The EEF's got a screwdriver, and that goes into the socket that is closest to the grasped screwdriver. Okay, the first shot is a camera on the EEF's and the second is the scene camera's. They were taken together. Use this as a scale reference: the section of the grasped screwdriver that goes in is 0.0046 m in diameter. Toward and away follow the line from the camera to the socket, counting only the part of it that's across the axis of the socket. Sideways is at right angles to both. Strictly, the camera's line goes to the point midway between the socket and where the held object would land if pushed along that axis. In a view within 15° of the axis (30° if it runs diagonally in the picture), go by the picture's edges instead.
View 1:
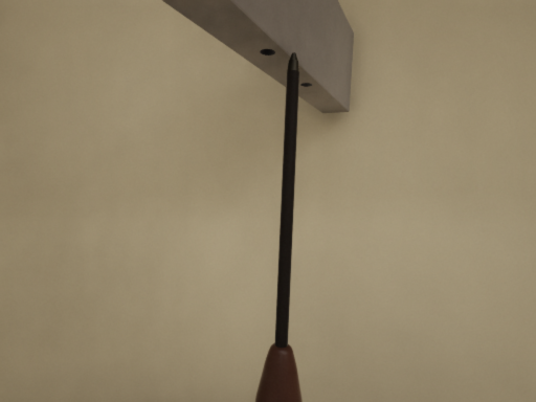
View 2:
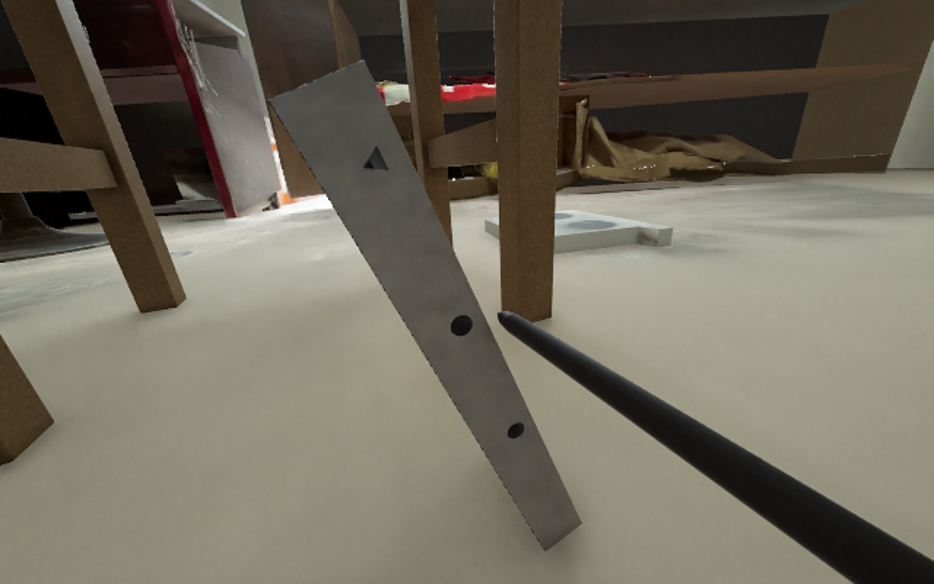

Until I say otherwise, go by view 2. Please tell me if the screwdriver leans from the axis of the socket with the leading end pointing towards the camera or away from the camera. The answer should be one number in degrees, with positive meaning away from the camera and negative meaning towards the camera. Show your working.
Leading end at (499, 314)
50 mm back along its center line: (697, 445)
If it were straight, that would be at (690, 475)
The difference has a component of 13.2 px towards the camera
At about 4.41 px/mm, that's 13.2 / 4.41 = 3.0 mm
Its rear end leans asin(3.0 / 50) = 3° that way, so its leading end points away from the camera
Final answer: 3

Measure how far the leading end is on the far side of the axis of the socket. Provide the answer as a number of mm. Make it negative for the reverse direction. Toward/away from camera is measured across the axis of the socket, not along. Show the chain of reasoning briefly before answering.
View 2: leading end at (499, 314), socket at (461, 325)
View 1: leading end at (293, 53), socket at (267, 52)
Let g be the gap along the axis, d the offset away from view 2's camera, and s the offset downward in view 2
s ≈ -8.6 mm
In view 2 it looks 3.9 mm out along the axis: 0.52 g + 0.85 d + 0.09 s = 3.9
In view 1 it looks -0.1 mm out along the axis: 0.93 g + 0.26 d + 0.26 s = -0.1
Solving: g = 0.9 mm, d = 4.9 mm
Final answer: 4.9

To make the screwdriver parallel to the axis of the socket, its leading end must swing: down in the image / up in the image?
Up
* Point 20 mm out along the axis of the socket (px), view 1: (265, 107)
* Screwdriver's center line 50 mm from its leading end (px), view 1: (287, 192)
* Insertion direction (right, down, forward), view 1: [0.05, -1.00, -0.06]
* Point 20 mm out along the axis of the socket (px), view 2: (496, 367)
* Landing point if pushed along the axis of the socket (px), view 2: (497, 312)
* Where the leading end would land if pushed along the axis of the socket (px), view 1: (294, 50)

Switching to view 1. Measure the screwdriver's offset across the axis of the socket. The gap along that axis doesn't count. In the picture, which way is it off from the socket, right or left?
right

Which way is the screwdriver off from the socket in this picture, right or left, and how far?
Right, 9.6 mm
